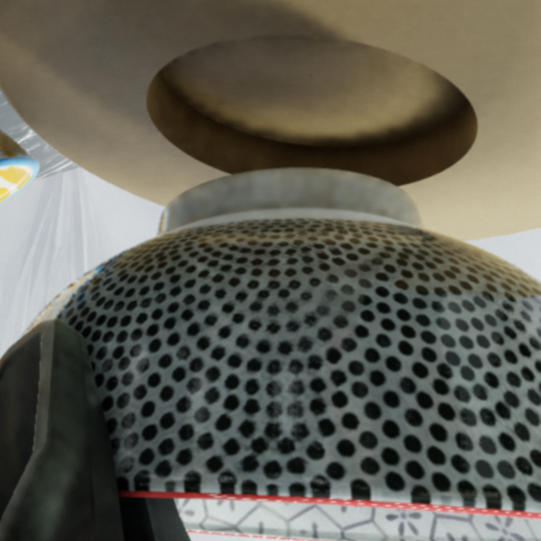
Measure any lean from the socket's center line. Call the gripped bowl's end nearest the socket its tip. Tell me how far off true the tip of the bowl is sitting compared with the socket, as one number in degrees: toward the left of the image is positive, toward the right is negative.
10°
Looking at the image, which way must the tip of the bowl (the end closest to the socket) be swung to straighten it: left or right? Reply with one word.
right
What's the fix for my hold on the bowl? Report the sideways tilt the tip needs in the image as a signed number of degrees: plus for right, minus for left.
10°
